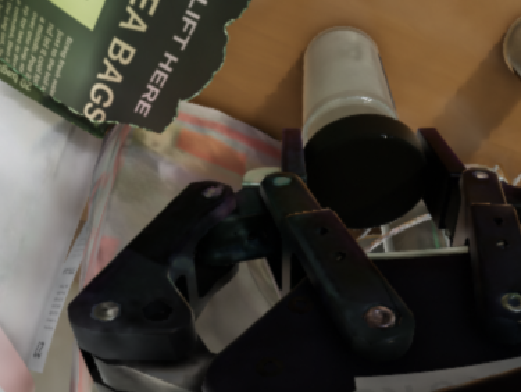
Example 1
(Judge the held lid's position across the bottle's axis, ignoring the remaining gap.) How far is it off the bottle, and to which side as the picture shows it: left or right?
2 mm to the right

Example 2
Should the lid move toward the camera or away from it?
away
